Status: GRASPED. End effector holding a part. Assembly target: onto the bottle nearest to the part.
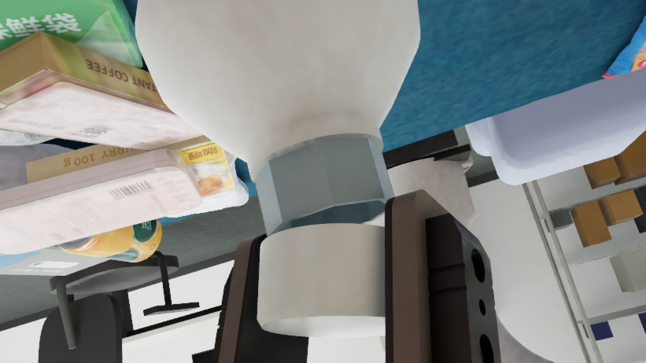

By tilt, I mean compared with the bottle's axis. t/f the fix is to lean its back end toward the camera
false
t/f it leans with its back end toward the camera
true
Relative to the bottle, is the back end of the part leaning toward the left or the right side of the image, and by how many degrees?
Toward the left side, 14 degrees
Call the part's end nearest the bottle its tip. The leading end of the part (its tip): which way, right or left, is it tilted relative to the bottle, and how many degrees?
Right, 14°
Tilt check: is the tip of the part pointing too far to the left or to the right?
right
